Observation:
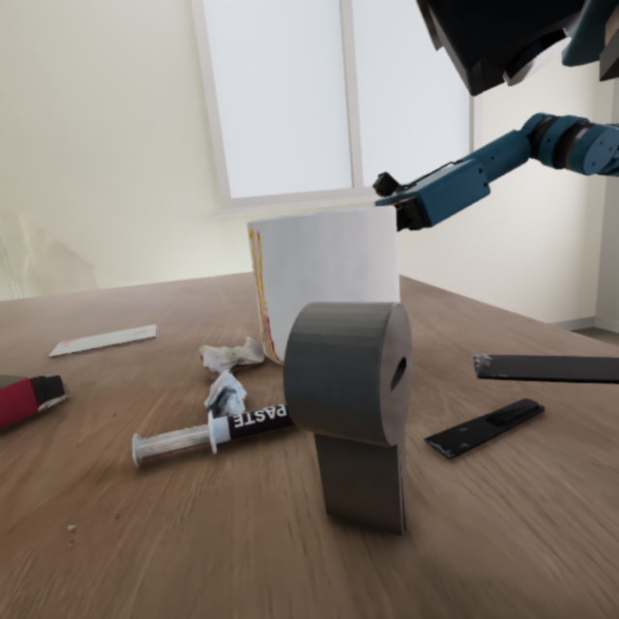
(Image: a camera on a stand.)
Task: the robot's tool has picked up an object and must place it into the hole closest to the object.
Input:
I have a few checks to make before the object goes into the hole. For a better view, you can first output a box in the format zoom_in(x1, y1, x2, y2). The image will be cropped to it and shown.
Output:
zoom_in(289, 190, 619, 520)
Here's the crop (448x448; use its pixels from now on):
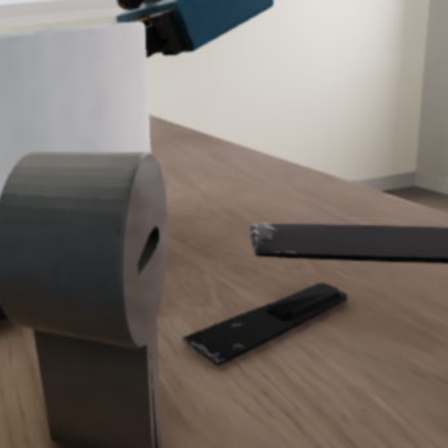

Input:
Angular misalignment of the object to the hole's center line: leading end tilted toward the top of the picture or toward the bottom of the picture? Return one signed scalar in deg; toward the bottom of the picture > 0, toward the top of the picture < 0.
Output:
3

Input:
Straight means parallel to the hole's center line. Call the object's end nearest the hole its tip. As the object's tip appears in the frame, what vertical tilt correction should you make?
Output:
Tip tilted up

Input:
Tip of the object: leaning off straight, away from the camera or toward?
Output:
Away

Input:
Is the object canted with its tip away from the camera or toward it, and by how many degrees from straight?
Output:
Tip away from the camera, 2°

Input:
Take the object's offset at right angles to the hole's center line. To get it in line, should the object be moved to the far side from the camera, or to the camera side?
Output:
To the camera side, 5.9 mm.

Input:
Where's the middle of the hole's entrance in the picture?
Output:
[149, 247]

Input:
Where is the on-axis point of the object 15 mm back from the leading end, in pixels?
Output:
[340, 239]

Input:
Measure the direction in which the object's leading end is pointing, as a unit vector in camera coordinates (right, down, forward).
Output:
[-0.88, 0.05, 0.46]

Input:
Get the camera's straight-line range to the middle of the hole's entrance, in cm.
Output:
10.1 cm

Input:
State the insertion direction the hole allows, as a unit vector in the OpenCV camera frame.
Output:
[-0.89, -0.01, 0.45]

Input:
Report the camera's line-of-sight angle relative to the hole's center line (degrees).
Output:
77

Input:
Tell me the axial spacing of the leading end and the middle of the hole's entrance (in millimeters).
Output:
17.2

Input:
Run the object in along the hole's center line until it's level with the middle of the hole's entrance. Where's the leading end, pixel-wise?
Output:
[156, 230]
